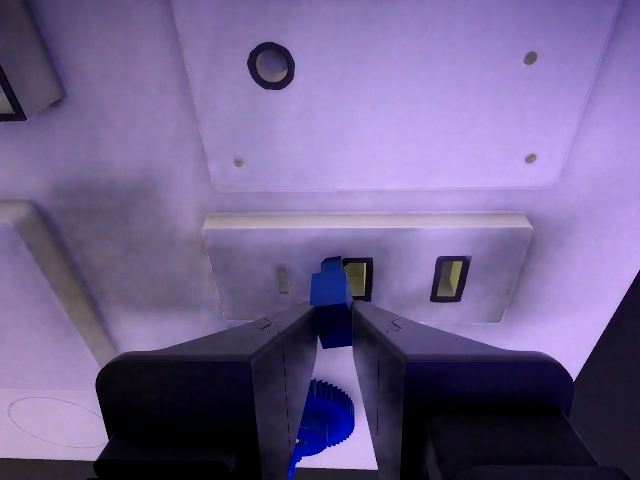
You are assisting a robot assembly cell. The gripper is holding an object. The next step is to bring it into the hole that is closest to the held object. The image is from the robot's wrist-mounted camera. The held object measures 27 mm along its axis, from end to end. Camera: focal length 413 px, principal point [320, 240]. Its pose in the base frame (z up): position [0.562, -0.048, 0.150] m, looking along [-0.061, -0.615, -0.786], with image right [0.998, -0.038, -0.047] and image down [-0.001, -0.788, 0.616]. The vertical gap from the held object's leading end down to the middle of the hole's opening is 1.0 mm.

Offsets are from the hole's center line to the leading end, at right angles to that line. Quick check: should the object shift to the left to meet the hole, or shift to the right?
It should shift to the right.
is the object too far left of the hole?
yes
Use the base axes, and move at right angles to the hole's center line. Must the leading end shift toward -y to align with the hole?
Yes
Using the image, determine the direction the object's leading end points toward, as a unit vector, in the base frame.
[-0.01, -0.03, -1.00]
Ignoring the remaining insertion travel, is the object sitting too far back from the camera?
No.
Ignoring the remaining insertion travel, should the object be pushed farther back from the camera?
Yes.
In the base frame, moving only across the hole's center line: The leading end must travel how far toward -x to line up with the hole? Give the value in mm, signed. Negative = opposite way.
-6.9
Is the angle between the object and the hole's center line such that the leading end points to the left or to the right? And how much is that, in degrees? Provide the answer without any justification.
Left, 0.8 degrees
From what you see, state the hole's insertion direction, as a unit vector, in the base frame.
[0.00, 0.00, -1.00]
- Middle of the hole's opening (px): [352, 280]
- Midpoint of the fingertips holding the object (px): [338, 310]
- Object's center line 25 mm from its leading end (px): [334, 323]
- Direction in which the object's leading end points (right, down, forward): [0.03, -0.59, 0.80]
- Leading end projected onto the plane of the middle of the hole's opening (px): [334, 272]
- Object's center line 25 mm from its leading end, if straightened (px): [333, 324]
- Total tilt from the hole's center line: 1.8 degrees
